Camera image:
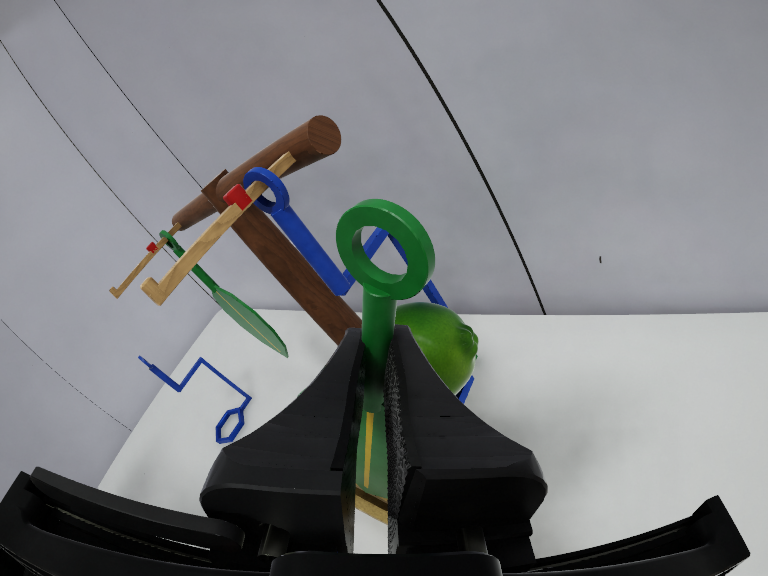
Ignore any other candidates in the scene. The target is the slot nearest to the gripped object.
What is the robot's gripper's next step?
Tilt the gripped object's back end 12 deg toward the bottom of the picture, pivoting on its leading end. Turn it 4 deg anticlockwise, as seen from its back end. Move the gripped object 3 mm toward the bottom of the picture. Then guide it straight in.
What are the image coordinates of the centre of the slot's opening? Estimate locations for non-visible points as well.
(366, 495)
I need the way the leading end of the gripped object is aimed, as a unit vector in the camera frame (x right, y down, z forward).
[-0.06, 0.74, 0.67]
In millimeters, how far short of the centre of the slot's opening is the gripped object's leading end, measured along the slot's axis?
Can't tell exactly from nearly end-on: probably 0 to 19 mm. A look from the side would settle it.
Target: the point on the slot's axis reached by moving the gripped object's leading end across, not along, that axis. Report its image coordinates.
(366, 494)
